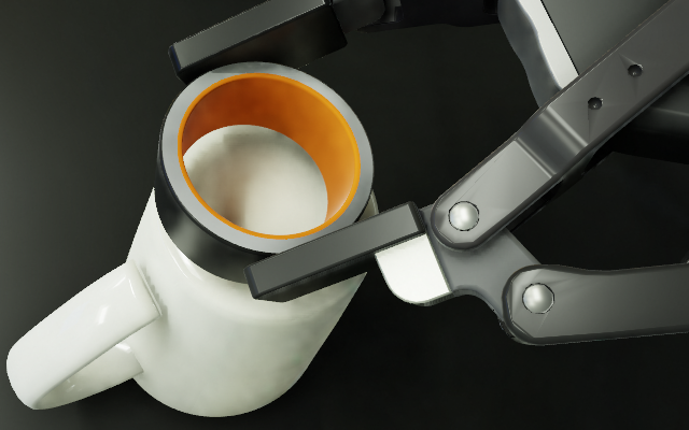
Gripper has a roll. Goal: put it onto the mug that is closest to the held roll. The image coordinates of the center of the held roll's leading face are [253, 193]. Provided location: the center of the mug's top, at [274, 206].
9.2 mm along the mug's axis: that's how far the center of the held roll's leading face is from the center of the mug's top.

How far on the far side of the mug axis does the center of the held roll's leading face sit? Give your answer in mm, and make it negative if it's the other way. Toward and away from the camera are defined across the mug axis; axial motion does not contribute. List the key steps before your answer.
Lower end at [253, 193], mug at [274, 206]
Gap along the axis ≈ 9.2 mm
Pushed straight on, it lands at [246, 208]
Its miss has a component of 13.6 px to the near side
Scale that way ≈ 3.5 px/mm
Offset = 13.6 / 3.5 = 3.9 mm
=> -3.9
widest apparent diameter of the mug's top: 210 px
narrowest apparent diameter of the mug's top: 185 px
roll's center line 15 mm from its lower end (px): [265, 165]
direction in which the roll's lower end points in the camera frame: [-0.30, 0.39, 0.87]
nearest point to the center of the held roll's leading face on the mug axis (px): [281, 191]
